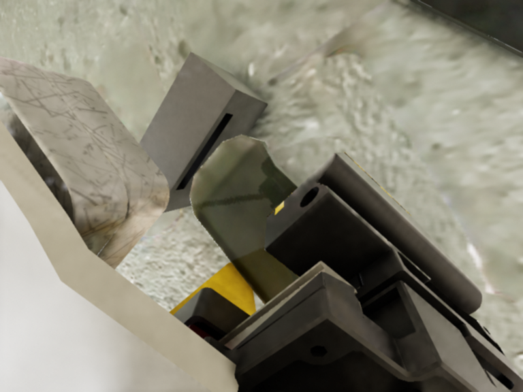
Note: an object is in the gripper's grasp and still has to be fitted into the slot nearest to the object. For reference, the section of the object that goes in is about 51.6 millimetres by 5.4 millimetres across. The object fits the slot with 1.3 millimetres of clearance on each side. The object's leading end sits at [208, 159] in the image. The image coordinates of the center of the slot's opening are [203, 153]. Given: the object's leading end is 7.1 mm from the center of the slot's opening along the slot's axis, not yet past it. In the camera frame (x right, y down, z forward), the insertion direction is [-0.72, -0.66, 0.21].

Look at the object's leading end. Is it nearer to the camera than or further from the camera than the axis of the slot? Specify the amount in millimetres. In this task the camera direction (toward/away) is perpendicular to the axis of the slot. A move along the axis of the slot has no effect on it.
5.3 mm nearer

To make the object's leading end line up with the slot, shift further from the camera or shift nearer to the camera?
further

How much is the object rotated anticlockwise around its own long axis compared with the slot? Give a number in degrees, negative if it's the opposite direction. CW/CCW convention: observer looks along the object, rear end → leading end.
1
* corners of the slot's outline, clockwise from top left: [226, 112], [233, 114], [183, 188], [175, 190]
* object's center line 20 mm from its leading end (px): [232, 186]
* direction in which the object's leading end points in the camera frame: [-0.65, -0.73, 0.20]
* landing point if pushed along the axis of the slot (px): [200, 151]
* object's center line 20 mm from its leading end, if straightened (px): [234, 183]
